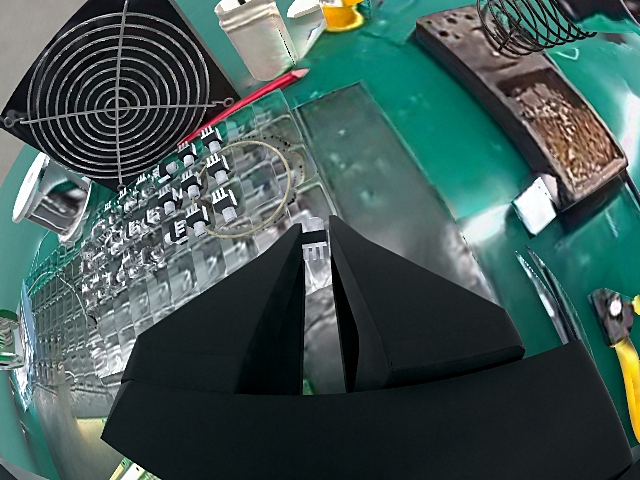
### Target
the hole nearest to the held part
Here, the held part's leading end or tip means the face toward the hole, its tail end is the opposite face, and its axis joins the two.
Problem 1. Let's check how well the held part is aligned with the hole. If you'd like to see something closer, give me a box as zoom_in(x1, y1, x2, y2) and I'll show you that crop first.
zoom_in(280, 160, 410, 290)
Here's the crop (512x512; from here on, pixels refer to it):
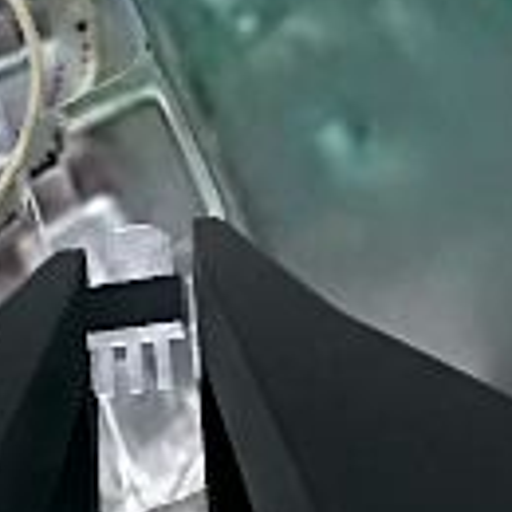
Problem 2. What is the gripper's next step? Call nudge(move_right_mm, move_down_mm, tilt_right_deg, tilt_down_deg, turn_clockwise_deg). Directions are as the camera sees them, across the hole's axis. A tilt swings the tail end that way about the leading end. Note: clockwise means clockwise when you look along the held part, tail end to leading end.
nudge(1.1, 1.1, -1, 1, 0)
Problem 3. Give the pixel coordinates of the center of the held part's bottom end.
(155, 332)
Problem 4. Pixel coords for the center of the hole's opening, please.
(190, 366)
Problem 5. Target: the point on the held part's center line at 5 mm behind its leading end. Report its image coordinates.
(142, 318)
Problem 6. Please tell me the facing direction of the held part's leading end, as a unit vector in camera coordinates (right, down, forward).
[0.24, 0.29, 0.93]
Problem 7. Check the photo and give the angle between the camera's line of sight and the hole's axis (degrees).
18
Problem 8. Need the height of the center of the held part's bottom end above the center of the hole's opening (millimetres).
10.5
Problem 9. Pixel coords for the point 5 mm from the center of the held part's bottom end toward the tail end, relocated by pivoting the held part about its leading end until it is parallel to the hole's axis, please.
(142, 319)
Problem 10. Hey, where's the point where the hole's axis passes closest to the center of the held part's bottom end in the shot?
(166, 343)
